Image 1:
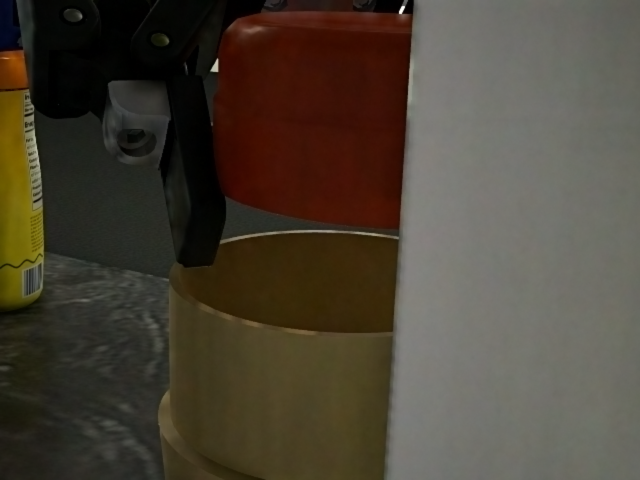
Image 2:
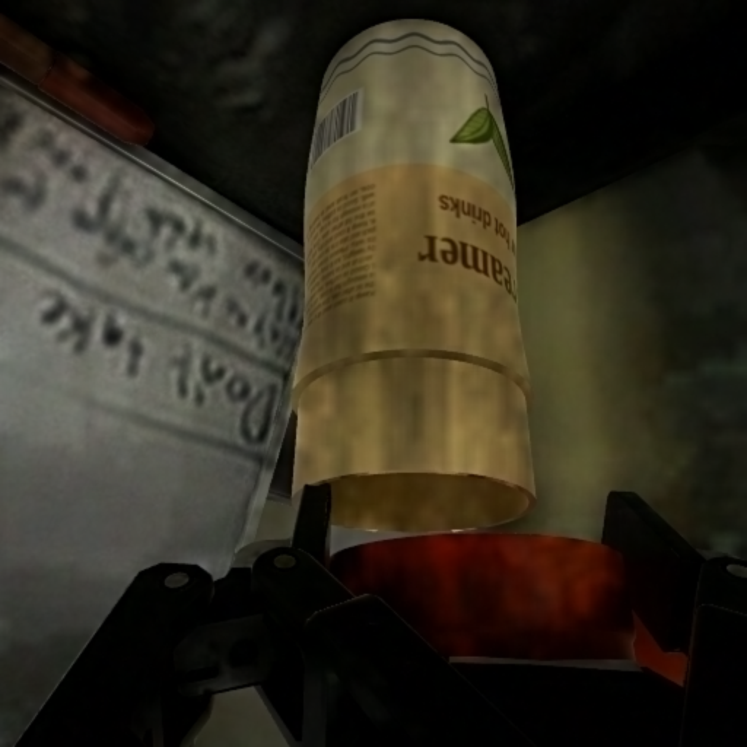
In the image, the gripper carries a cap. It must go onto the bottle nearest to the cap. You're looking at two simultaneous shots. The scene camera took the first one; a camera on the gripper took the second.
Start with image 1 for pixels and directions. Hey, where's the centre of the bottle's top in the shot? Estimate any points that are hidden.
(334, 274)
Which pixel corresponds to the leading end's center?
(387, 185)
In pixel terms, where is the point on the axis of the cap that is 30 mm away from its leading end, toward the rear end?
(395, 43)
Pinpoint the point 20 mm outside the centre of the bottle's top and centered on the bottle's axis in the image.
(338, 179)
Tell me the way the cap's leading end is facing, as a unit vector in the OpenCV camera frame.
[-0.04, 0.96, 0.27]
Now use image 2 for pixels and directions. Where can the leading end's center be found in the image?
(470, 563)
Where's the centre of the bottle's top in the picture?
(411, 507)
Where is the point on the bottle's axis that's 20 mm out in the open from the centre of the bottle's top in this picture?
(412, 581)
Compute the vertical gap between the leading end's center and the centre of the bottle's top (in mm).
16.3 mm
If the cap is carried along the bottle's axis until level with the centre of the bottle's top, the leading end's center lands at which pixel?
(466, 501)
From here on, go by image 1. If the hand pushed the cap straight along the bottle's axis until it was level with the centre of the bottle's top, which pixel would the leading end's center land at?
(383, 258)
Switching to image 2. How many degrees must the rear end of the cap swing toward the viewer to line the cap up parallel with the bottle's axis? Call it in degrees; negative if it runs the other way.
0
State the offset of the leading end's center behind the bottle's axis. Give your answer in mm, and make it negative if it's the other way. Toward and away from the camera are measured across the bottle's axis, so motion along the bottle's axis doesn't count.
-6.4
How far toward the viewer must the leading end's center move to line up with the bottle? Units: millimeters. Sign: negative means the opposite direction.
-6.4
